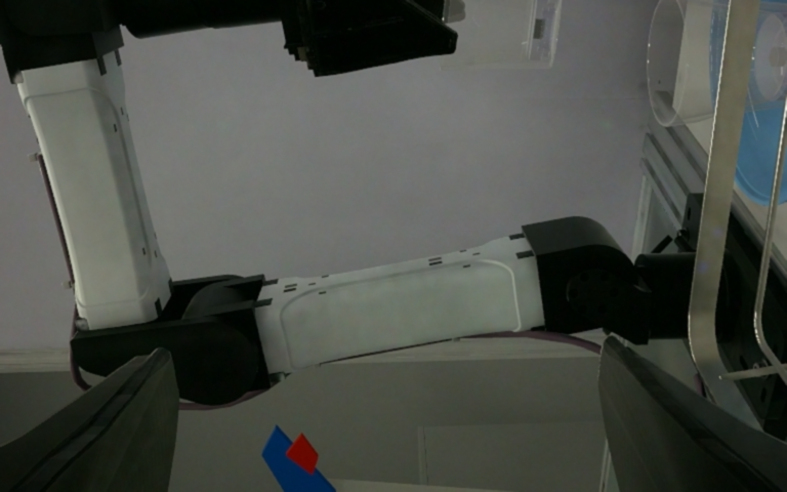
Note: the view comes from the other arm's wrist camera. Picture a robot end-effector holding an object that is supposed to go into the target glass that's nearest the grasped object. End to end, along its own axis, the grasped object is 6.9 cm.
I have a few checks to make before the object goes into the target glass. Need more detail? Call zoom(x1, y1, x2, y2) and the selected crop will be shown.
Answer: zoom(370, 0, 760, 390)
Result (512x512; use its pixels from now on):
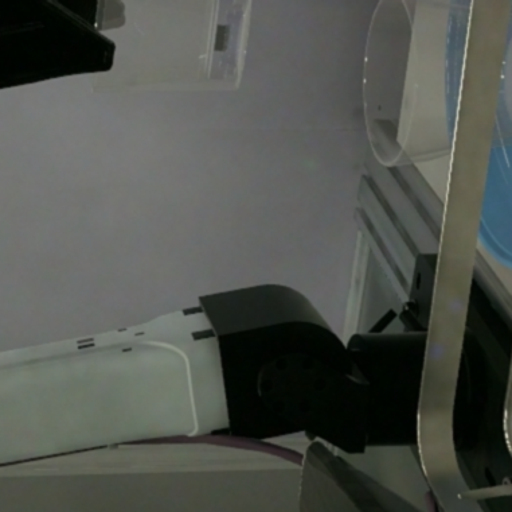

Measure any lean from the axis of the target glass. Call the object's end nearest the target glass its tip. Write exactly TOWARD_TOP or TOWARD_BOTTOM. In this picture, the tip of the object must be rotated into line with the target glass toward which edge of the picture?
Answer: TOWARD_TOP

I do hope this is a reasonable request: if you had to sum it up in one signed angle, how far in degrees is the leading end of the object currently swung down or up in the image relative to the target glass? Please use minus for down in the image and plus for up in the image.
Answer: -7°

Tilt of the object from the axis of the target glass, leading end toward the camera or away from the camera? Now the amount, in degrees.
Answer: Toward, 7°

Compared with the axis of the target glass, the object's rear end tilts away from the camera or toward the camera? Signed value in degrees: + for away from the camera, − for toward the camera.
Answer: 7

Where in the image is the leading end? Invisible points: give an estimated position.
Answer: [244, 40]

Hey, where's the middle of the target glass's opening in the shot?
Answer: [388, 79]

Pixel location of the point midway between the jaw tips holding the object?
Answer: [114, 13]

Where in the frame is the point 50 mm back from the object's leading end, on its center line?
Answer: [138, 30]

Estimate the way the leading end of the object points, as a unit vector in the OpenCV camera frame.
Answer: [0.99, 0.12, -0.09]

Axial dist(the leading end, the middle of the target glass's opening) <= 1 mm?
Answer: No

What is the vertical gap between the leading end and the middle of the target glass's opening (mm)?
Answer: 68.0 mm

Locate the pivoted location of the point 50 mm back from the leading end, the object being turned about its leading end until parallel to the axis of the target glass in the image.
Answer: [138, 43]

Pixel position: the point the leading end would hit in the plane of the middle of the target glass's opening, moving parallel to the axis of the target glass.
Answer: [389, 35]
